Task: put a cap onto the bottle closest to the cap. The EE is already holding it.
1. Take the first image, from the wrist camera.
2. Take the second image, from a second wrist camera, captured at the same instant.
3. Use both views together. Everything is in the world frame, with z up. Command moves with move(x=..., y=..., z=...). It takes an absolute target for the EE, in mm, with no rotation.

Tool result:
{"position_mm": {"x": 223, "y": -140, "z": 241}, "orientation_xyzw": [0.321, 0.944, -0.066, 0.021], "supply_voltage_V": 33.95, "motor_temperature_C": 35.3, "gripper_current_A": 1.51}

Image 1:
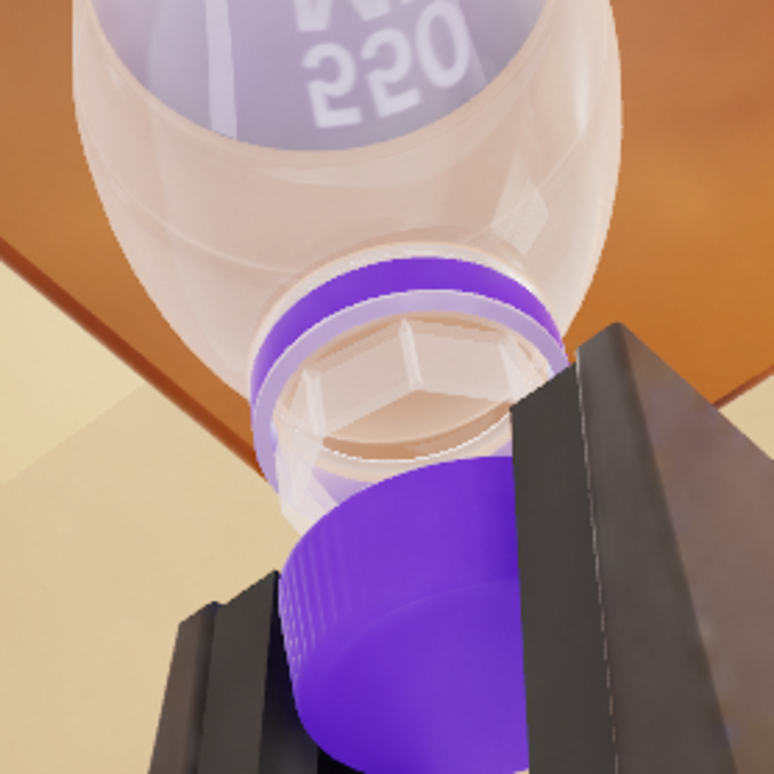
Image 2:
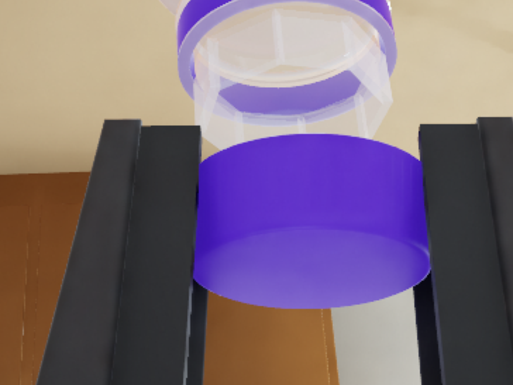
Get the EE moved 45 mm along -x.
move(x=178, y=-140, z=241)
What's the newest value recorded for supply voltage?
33.95 V
